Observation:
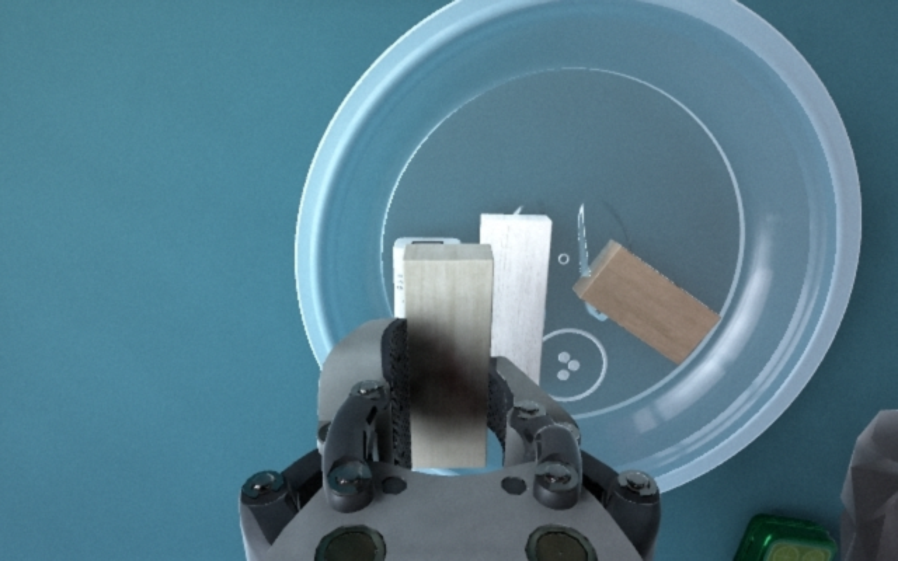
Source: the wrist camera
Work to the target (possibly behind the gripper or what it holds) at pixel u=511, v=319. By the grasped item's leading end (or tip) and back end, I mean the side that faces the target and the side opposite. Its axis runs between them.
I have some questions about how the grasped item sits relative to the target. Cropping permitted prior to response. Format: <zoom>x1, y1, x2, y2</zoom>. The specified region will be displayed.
<zoom>250, 110, 670, 530</zoom>
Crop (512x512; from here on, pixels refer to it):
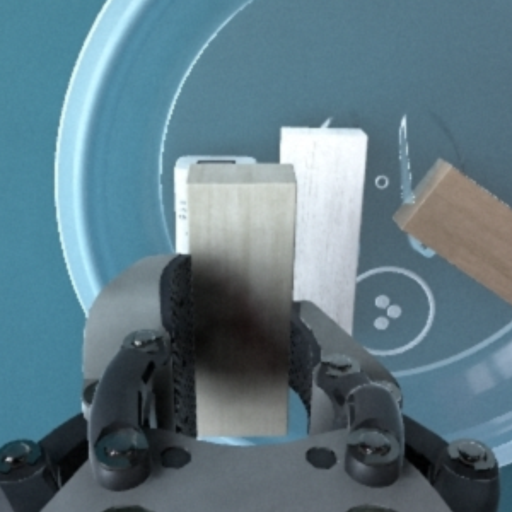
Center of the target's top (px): [318, 255]
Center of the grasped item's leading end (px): [241, 296]
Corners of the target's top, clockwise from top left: [283, 133], [369, 135], [350, 363], [273, 362]
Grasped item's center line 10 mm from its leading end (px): [241, 314]
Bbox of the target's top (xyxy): [273, 133, 369, 363]
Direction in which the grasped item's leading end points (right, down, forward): [-0.01, -0.44, 0.90]
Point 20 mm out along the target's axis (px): [325, 276]
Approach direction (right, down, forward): [0.00, -0.30, 0.96]
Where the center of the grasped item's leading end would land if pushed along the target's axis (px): [240, 252]

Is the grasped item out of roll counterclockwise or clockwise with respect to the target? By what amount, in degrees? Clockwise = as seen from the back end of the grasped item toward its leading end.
1 degree counterclockwise

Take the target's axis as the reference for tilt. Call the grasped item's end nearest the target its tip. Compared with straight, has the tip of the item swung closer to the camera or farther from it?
closer

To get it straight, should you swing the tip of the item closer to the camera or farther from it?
farther

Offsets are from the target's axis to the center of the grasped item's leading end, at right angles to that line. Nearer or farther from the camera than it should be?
nearer

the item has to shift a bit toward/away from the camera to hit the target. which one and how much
away, 5.8 mm

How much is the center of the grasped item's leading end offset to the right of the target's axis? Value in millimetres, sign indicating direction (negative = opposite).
-28.3

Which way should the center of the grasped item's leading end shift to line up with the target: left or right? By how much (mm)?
28.3 mm right
